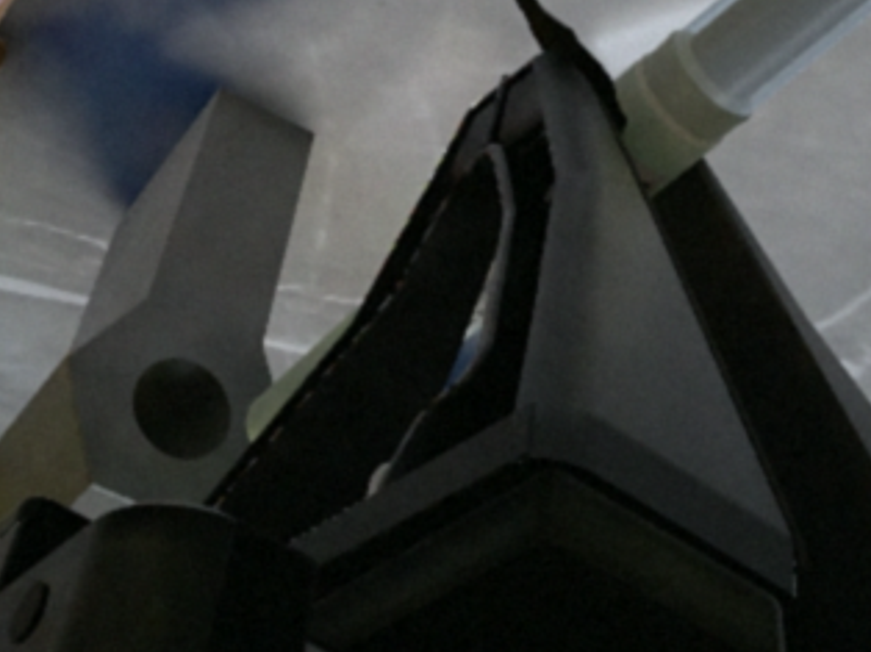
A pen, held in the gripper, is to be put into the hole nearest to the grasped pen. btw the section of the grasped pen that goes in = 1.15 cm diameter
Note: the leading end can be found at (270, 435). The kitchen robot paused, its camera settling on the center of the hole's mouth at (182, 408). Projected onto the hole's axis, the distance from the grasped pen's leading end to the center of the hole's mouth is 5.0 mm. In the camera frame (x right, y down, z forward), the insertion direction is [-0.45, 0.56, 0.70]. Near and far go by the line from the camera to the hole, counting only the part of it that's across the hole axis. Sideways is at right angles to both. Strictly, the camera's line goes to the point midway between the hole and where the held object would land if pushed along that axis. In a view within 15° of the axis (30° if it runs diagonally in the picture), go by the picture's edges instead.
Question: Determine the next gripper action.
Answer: Tilt the pen's rear end 11° closer to the camera, pivoting on its leading end. Move the pen 10.7 mm up in the image and 4.3 mm closer to the camera. Then push it straight in.
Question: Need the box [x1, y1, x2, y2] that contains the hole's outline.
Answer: [132, 358, 230, 459]
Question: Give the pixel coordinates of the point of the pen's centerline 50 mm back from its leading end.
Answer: (514, 235)
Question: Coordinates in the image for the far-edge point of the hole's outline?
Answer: (216, 378)
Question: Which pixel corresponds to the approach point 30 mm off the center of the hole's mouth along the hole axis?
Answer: (278, 312)
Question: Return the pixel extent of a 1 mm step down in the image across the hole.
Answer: 7.4
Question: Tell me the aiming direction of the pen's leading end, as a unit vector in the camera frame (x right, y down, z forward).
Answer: [-0.57, 0.61, 0.55]
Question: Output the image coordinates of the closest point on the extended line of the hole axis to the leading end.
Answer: (197, 393)
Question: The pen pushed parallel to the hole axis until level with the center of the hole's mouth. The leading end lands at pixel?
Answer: (254, 449)
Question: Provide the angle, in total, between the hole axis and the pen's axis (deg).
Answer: 12°
